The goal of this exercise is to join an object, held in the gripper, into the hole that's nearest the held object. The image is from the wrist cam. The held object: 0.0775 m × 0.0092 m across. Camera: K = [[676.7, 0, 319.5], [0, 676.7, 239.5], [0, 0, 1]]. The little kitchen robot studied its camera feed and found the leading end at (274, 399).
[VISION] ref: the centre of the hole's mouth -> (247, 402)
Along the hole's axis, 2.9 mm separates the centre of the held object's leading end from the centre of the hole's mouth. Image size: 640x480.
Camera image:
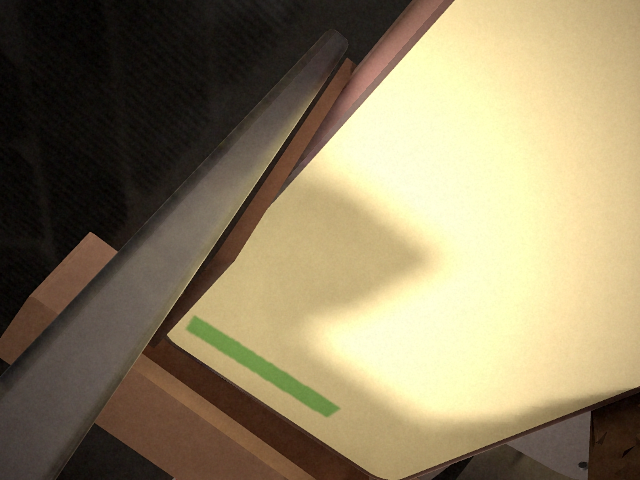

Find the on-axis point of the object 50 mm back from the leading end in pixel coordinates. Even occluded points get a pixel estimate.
(388, 323)
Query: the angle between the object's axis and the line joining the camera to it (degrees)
33.7°
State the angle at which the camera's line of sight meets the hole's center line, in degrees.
39.9°
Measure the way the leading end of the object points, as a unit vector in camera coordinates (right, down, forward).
[-0.52, 0.48, 0.71]
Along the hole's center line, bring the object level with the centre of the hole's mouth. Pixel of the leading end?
(268, 404)
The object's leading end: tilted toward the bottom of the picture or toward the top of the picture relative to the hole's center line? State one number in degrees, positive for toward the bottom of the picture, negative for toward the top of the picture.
-0.8
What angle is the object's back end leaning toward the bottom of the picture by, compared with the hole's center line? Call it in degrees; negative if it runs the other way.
+0.8
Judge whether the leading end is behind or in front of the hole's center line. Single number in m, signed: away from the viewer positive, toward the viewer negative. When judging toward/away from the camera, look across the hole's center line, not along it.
+0.005
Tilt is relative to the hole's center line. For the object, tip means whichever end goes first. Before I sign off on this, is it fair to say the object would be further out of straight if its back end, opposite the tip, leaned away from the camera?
No
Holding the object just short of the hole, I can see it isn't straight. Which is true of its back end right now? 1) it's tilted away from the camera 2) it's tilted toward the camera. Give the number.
2
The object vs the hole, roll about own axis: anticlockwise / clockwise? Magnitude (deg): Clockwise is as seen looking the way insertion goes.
Anticlockwise, 1.4°
